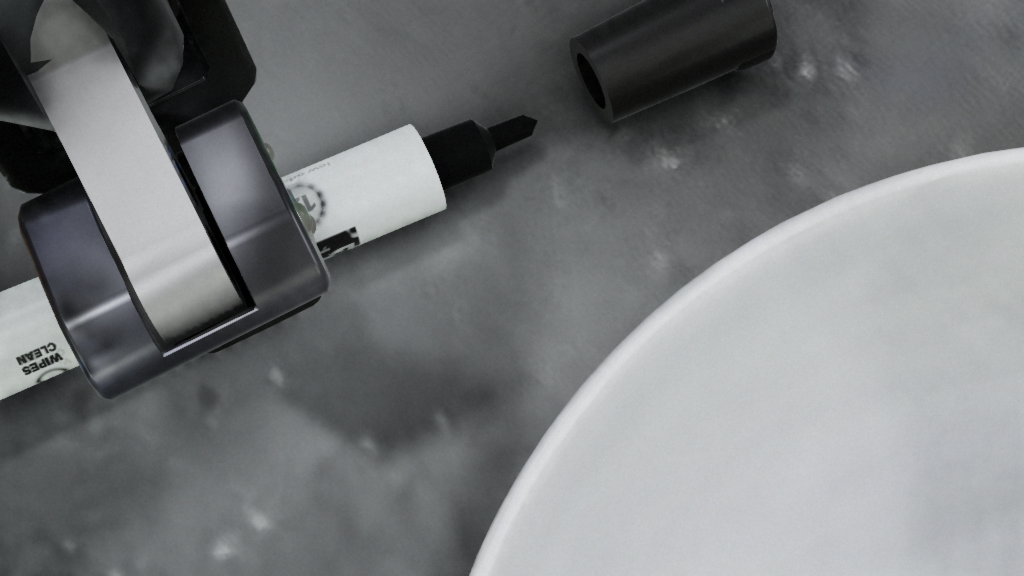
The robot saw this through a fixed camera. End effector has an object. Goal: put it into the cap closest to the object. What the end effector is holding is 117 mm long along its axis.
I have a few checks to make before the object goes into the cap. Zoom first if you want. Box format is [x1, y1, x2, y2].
[410, 0, 690, 280]
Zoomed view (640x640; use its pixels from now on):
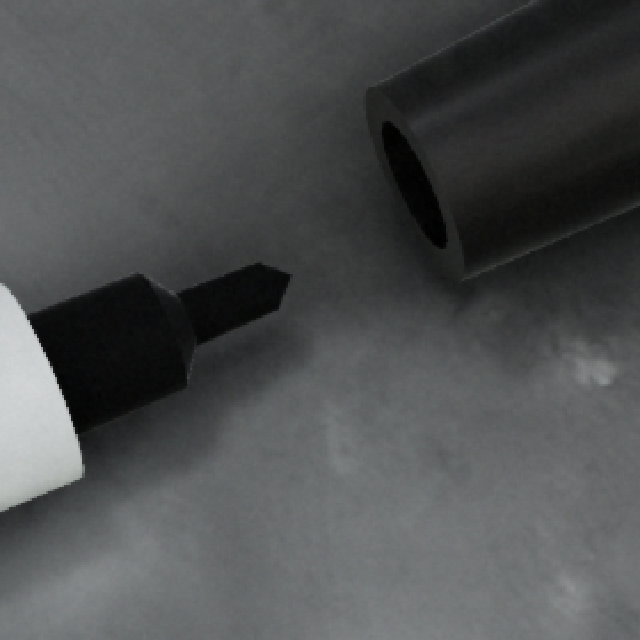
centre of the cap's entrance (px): [414, 185]
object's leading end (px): [291, 275]
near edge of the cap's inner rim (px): [428, 178]
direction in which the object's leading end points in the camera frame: [0.90, -0.39, 0.17]
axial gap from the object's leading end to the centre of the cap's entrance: 11 mm
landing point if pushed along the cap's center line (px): [417, 215]
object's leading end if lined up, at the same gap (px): [286, 245]
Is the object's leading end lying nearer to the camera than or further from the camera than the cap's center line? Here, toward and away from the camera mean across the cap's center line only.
further
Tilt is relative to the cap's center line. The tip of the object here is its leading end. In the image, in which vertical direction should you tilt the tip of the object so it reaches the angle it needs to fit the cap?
Up
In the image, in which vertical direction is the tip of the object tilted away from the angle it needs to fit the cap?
Down
